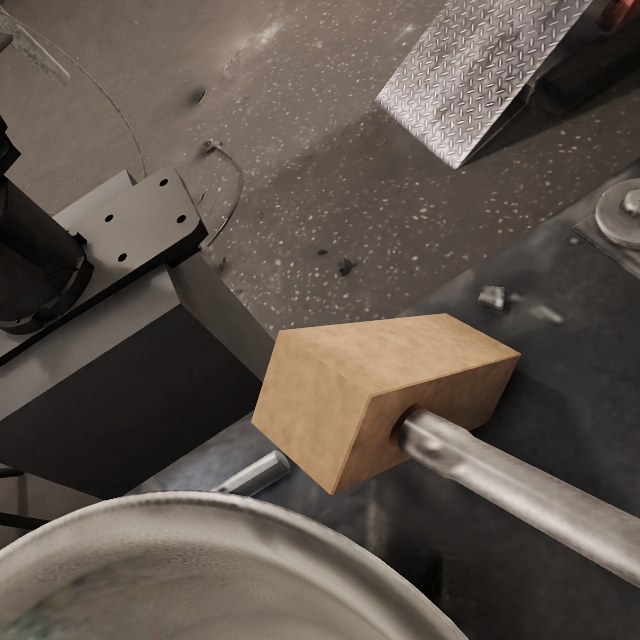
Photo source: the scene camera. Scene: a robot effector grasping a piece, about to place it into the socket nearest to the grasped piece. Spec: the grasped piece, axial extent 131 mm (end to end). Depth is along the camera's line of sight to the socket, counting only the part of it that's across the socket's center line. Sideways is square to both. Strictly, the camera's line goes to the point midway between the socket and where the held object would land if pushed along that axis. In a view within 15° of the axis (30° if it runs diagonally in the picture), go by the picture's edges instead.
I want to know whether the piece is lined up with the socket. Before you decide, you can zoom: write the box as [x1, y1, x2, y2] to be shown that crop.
[340, 360, 610, 630]
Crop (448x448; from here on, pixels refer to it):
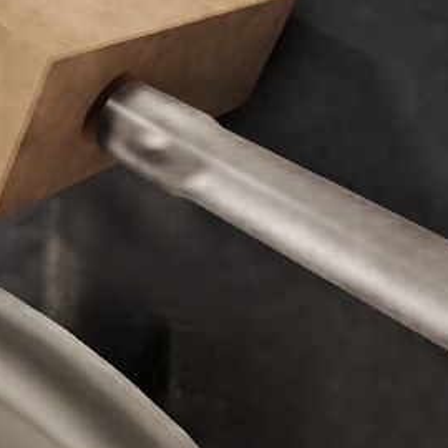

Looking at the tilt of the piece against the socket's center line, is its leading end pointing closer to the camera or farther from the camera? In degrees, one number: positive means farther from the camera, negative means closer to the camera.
12

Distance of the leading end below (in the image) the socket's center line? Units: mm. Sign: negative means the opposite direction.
-0.1

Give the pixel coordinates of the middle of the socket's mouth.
[111, 110]

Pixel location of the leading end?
[124, 119]

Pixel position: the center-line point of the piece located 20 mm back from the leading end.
[231, 178]

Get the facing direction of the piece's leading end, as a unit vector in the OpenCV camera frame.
[-0.64, -0.27, 0.71]

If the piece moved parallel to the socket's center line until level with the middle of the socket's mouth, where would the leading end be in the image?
[110, 109]

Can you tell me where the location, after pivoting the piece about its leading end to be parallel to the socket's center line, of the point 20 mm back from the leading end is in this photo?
[231, 196]
